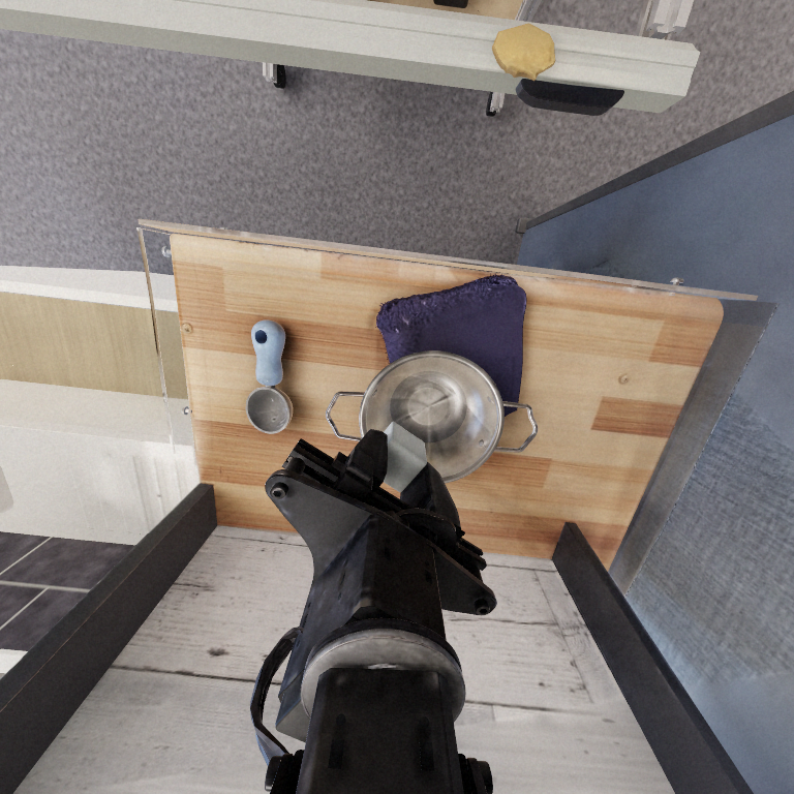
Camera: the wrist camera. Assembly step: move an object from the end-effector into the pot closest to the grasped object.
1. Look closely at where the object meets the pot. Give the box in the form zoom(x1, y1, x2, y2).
zoom(230, 290, 540, 600)
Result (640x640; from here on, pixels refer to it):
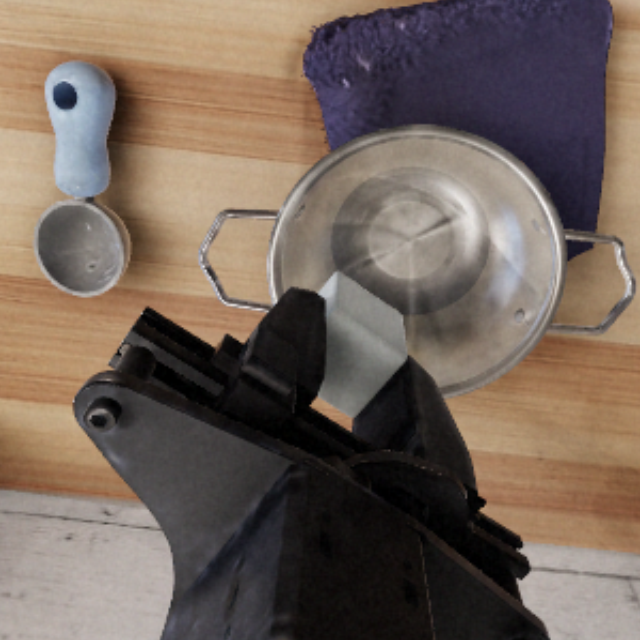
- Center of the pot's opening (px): (416, 275)
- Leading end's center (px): (346, 321)
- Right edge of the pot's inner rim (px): (557, 265)
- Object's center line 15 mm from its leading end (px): (344, 347)
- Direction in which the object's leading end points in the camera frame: [0.02, -0.33, 0.94]
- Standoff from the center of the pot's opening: 24 mm
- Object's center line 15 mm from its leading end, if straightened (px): (345, 348)
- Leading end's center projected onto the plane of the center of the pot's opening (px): (347, 285)

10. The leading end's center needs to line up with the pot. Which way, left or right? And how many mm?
Right, 23 mm

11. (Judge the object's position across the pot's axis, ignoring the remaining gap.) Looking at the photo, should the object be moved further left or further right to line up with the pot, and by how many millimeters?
Further right, 23 mm

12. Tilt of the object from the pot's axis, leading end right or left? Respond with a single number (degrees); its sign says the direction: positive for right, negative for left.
0

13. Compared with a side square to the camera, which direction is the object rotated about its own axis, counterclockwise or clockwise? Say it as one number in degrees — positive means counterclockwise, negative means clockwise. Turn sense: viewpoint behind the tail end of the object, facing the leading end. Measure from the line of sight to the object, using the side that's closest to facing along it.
-34

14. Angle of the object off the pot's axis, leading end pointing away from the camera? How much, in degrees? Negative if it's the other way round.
1
